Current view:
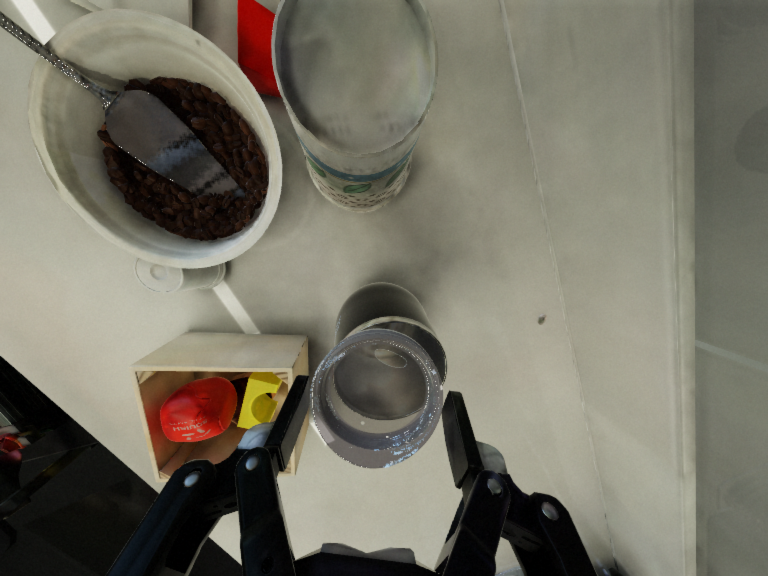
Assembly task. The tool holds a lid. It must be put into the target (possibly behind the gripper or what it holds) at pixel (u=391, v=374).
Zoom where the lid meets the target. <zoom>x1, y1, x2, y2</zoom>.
<zoom>280, 270, 520, 510</zoom>
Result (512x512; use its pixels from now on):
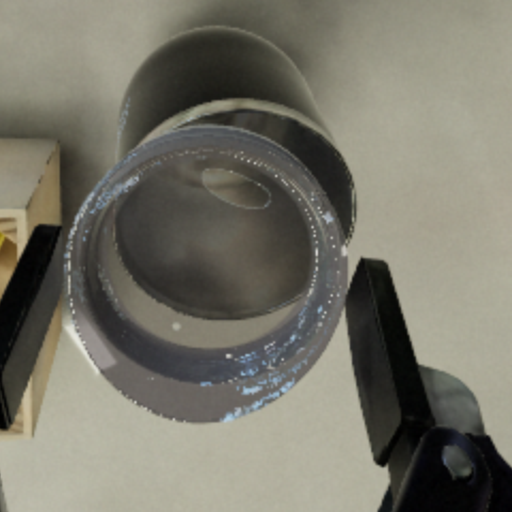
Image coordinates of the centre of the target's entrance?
[237, 221]
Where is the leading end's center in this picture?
[208, 242]
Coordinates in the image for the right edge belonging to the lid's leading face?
[331, 226]
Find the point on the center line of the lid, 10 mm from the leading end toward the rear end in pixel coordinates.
[207, 261]
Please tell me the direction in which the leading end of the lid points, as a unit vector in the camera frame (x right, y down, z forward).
[0.00, -0.13, 0.99]
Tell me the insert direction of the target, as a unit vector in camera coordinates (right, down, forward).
[-0.10, -0.27, 0.96]
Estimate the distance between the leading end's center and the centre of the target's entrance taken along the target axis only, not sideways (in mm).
8.5
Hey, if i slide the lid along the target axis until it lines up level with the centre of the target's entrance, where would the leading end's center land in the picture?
[206, 223]
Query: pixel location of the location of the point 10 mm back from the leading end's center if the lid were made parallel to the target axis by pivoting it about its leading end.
[211, 266]
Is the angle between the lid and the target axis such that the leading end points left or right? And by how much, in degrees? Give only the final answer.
4° right
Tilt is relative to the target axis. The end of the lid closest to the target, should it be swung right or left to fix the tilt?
It should be swung left.
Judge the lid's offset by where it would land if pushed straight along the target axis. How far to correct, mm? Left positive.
-9.6 mm
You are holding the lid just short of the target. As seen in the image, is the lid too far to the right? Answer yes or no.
No
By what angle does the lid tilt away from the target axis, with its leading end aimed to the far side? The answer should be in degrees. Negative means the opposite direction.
9
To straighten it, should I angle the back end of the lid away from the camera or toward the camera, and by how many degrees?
Away from the camera, 9 degrees
